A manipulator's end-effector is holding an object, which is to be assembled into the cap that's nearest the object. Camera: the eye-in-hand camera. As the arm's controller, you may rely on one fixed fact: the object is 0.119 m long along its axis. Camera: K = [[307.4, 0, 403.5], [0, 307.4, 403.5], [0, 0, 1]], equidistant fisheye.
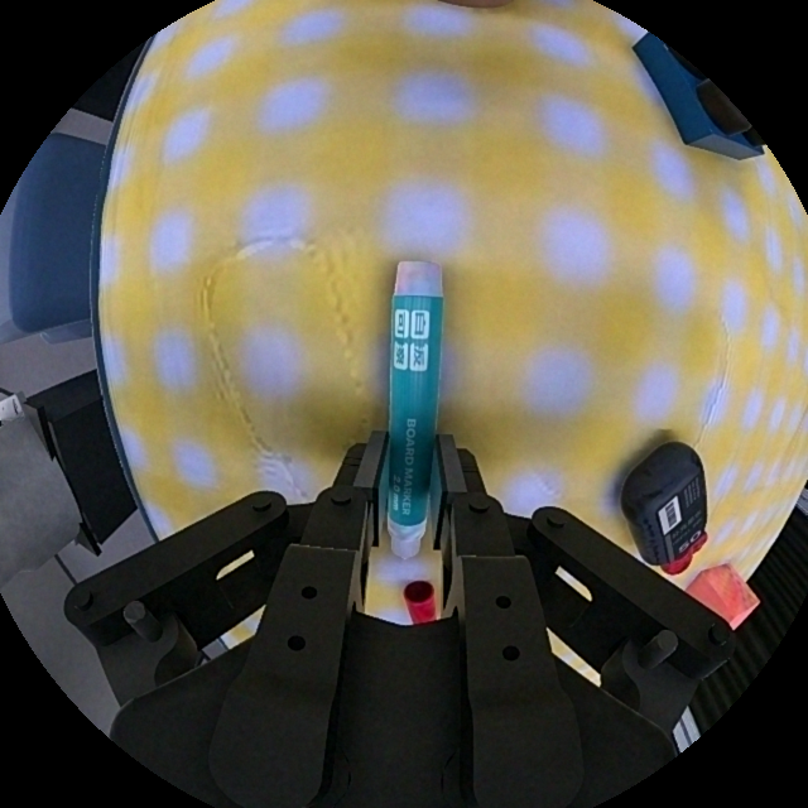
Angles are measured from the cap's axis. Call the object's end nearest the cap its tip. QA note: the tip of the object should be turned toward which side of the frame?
Right
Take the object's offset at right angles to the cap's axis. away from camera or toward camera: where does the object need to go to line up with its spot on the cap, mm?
away from camera, 2 mm
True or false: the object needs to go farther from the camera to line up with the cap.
True
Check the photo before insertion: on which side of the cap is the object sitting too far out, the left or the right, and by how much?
The left, 3 mm
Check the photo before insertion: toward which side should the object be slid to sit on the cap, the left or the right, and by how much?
The right, 3 mm
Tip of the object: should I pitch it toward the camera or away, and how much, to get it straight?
Toward, 2.2°
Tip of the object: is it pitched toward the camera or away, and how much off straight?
Away, 2.2°
